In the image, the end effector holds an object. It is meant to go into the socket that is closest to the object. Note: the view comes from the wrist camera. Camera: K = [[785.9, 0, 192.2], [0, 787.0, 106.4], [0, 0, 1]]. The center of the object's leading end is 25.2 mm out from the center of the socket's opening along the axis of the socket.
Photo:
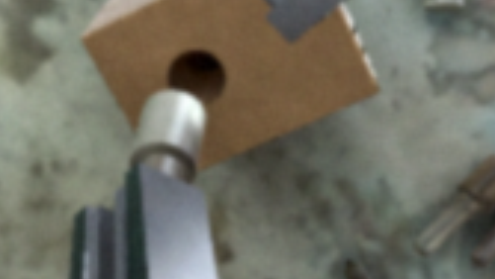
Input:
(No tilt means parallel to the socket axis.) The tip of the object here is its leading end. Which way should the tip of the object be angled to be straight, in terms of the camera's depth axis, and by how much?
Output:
Away from the camera, 18°
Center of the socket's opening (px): [196, 78]
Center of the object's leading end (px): [174, 114]
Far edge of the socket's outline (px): [189, 105]
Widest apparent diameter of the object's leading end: 63 px
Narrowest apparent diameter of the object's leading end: 48 px
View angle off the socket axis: 20°
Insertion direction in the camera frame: [0.08, -0.36, 0.93]
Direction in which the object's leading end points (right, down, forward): [0.12, -0.63, 0.76]
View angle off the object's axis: 41°
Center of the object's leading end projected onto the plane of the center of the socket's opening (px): [185, 76]
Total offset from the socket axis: 2.9 mm
